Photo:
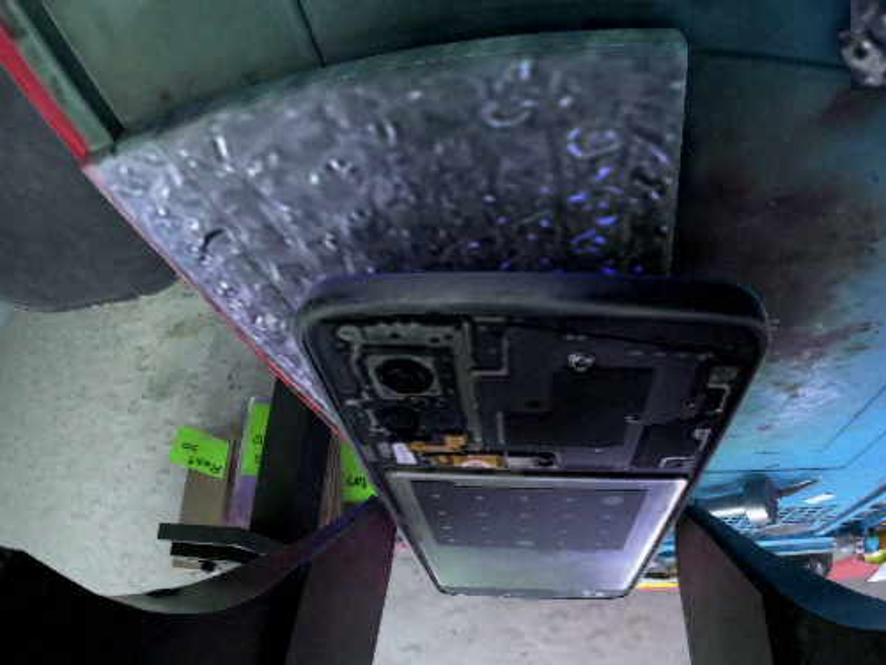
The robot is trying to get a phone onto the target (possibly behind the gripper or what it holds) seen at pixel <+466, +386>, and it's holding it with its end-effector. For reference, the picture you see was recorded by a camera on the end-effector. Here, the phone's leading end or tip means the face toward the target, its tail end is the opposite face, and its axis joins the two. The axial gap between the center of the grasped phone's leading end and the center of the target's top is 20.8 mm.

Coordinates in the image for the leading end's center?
(532, 497)

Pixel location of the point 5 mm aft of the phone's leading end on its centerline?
(532, 515)

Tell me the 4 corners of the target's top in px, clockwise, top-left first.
(70, 166), (693, 35), (643, 485), (406, 488)

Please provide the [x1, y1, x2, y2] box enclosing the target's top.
[70, 35, 693, 488]

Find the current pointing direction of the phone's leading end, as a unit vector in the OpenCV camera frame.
[0.02, -0.86, 0.51]

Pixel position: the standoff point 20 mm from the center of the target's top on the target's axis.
(460, 467)

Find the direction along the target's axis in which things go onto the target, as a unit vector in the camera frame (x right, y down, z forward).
[0.02, -0.93, 0.38]

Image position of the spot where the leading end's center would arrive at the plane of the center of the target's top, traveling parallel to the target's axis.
(534, 422)

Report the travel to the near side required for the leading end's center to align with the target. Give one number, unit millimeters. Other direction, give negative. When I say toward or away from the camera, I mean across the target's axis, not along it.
20.3

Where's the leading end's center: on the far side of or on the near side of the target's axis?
far side

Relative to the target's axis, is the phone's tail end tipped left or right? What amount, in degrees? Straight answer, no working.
1° left

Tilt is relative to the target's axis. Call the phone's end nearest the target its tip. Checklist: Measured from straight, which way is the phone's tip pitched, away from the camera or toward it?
The tip is pitched 9° away from the camera.

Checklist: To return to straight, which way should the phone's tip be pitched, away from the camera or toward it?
The tip should be pitched 9° toward the camera.

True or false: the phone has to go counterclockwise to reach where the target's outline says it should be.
True.

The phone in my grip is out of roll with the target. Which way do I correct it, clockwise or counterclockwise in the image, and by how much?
Counterclockwise, by 7°.

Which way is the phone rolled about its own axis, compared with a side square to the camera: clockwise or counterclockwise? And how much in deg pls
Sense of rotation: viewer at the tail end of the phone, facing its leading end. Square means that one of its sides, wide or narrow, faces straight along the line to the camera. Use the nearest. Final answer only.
1° counterclockwise
